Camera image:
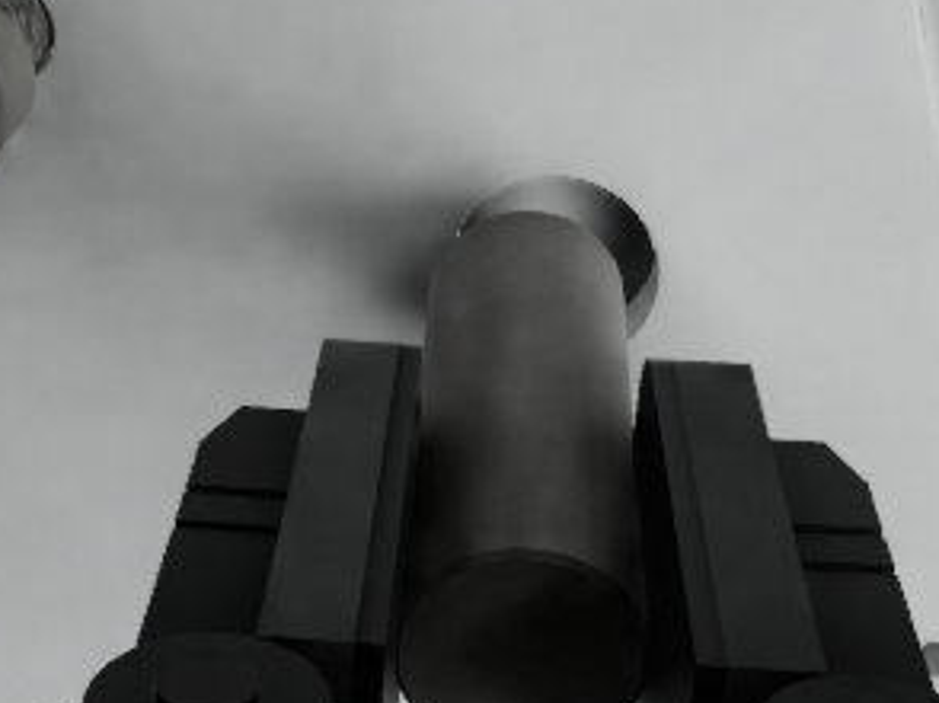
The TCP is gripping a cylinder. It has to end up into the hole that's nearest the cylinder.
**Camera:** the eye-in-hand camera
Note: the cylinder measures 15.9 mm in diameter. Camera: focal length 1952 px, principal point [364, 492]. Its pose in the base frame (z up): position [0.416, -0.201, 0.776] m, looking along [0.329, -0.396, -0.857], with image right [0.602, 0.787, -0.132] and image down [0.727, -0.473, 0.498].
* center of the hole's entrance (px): [553, 275]
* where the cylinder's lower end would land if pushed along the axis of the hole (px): [528, 281]
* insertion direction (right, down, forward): [0.13, -0.50, 0.86]
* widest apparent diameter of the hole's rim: 207 px
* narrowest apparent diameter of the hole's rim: 190 px

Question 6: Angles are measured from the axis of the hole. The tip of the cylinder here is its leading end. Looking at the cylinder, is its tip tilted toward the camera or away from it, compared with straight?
toward

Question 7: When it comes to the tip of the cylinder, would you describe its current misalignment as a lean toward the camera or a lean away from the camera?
Toward
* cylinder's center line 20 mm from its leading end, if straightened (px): [509, 409]
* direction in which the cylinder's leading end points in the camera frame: [0.08, -0.54, 0.84]
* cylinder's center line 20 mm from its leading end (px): [523, 419]

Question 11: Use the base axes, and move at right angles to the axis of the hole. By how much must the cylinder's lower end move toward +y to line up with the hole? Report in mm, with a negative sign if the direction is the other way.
2

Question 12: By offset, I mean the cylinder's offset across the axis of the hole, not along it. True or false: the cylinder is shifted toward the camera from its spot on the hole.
False
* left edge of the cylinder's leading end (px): [429, 287]
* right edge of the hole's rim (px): [656, 288]

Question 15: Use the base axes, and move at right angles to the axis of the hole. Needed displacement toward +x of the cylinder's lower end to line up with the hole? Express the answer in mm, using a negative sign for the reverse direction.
1

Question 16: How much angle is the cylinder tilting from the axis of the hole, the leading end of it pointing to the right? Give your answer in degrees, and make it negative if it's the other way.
-3

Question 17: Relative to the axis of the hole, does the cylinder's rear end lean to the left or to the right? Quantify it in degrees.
3° right

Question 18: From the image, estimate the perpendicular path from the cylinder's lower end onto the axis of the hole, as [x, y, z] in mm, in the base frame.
[0.7, 2.1, 0.0]

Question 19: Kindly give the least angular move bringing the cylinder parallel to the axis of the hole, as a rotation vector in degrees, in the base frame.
[1, -4, 0]
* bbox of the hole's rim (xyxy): [450, 177, 656, 367]
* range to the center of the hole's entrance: 16.5 cm
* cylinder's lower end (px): [525, 297]
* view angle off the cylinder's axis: 27°
